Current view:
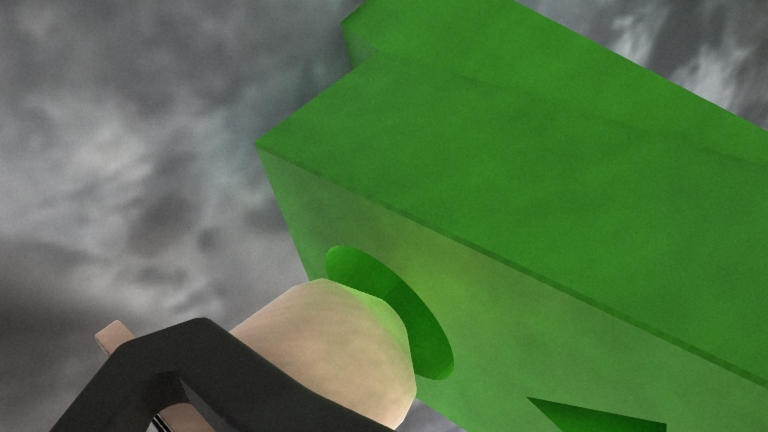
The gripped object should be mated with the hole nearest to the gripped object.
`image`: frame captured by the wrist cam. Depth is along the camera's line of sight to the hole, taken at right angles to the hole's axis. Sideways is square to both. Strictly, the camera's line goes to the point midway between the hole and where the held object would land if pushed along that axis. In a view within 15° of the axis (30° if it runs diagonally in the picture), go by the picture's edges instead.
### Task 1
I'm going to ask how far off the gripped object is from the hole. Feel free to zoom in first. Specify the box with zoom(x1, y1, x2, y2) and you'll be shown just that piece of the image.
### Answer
zoom(260, 122, 570, 432)
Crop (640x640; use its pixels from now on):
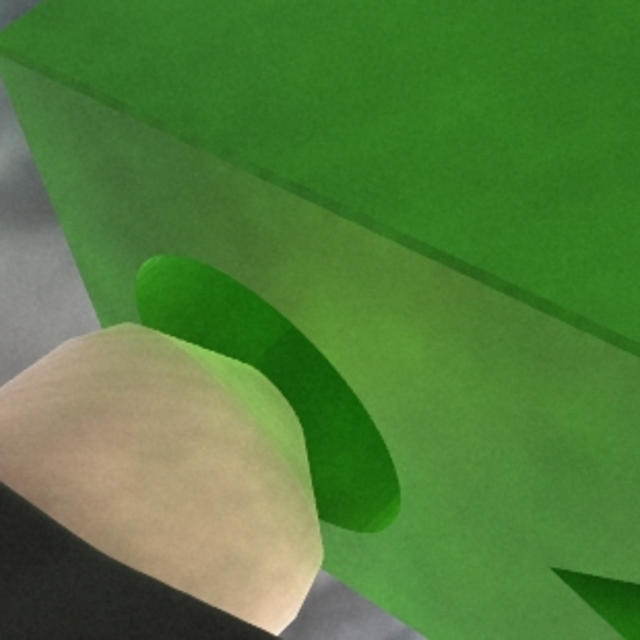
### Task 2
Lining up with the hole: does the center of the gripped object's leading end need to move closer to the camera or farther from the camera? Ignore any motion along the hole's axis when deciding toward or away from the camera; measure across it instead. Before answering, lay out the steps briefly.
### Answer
Leading end at (267, 404), hole at (261, 397)
Gap along the axis ≈ 1.6 mm
Pushed straight in, it lands at (279, 392)
Its miss has a component of 15.9 px closer to the camera
Scale that way ≈ 4.19 px/mm
Offset = 15.9 / 4.19 = 3.8 mm
Answer: Farther
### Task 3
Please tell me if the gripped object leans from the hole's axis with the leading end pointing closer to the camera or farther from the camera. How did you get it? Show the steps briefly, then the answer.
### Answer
If it were straight, the gripped object would be seen about 68° from end-on
It's seen about 71° from end-on
Its tail end leans 71 - 68 = 3° farther from the camera, so its leading end points closer to the camera
Answer: Closer
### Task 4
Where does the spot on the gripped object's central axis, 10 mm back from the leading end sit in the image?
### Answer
(183, 475)
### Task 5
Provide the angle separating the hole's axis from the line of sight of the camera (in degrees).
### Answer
68
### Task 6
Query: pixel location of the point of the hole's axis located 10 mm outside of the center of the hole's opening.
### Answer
(185, 470)
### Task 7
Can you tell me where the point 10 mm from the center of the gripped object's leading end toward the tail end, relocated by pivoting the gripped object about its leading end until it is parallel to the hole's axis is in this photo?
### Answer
(189, 479)
